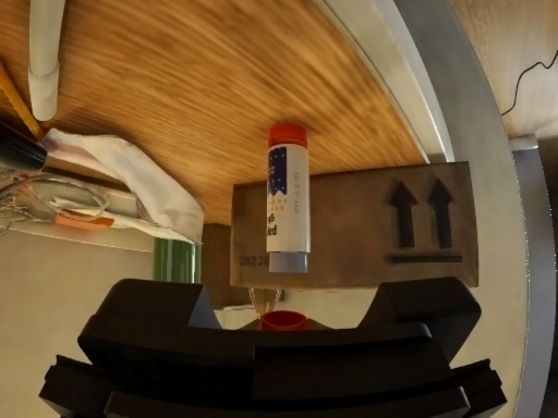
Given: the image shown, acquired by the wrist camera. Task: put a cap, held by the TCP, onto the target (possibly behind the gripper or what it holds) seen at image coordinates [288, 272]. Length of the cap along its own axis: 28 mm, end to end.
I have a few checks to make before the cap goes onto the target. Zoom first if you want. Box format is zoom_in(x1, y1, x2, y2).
zoom_in(230, 250, 340, 360)
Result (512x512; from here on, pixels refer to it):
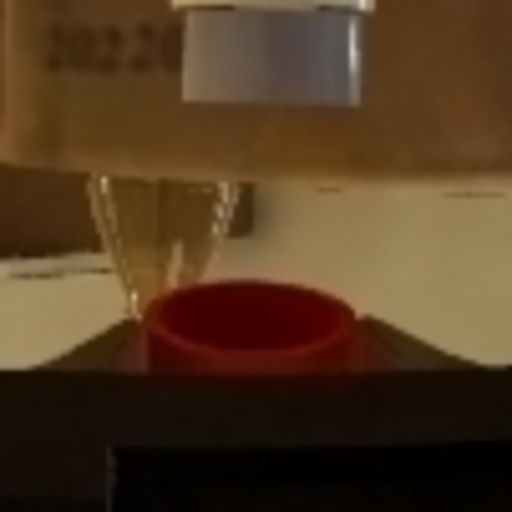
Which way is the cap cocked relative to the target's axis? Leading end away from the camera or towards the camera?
Towards
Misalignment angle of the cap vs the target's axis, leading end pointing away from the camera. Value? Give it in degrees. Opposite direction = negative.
-12
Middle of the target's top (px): (272, 103)
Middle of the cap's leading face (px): (250, 315)
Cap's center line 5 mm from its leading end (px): (249, 351)
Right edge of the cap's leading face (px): (358, 316)
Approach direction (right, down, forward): [0.02, -0.97, 0.22]
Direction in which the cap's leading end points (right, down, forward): [0.02, -1.00, 0.02]
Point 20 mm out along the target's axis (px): (268, 263)
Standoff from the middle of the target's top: 26.8 mm
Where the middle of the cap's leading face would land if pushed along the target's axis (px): (254, 103)
